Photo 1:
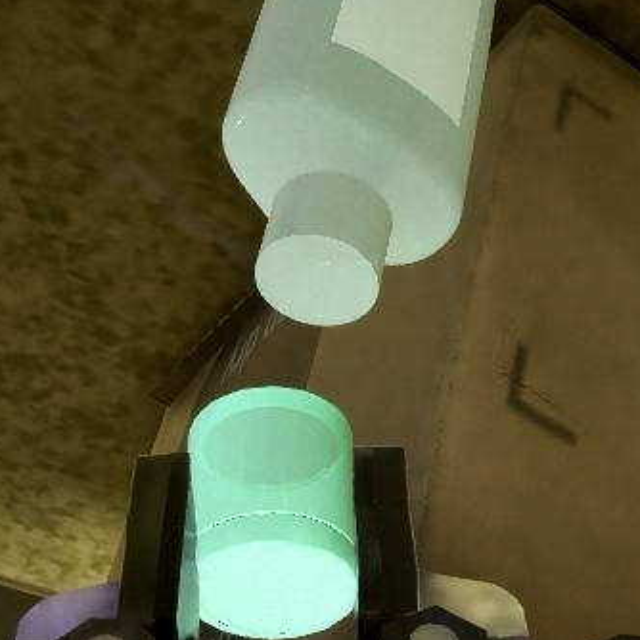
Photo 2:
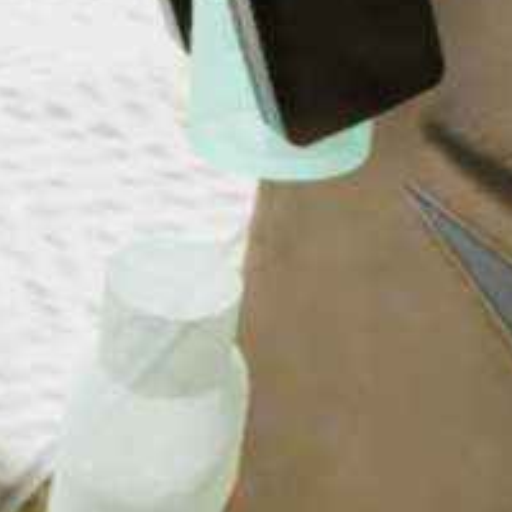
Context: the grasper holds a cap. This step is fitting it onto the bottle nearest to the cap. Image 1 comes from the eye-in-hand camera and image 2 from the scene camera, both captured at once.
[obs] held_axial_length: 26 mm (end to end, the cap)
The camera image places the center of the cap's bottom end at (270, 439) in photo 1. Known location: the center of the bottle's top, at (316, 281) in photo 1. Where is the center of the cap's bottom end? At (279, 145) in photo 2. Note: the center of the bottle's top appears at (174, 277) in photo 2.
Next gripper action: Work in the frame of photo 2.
Tilt the cap's tail end 5° right and 11° closer to the camera, pivoting on its leading end. Shift the cap 10.7 mm left and 2.3 mm closer to the camera. Then guide it straight on.

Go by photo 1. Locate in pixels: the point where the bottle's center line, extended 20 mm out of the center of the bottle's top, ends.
(289, 386)

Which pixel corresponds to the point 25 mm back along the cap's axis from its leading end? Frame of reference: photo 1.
(271, 590)

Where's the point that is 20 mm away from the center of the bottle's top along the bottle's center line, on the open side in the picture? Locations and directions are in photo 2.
(190, 146)

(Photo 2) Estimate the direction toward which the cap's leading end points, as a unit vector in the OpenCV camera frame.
[-0.11, 0.84, 0.54]

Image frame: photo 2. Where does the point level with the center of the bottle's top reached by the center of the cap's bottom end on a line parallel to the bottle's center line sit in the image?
(258, 279)

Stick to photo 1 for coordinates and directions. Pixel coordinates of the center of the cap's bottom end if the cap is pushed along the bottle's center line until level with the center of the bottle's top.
(297, 331)
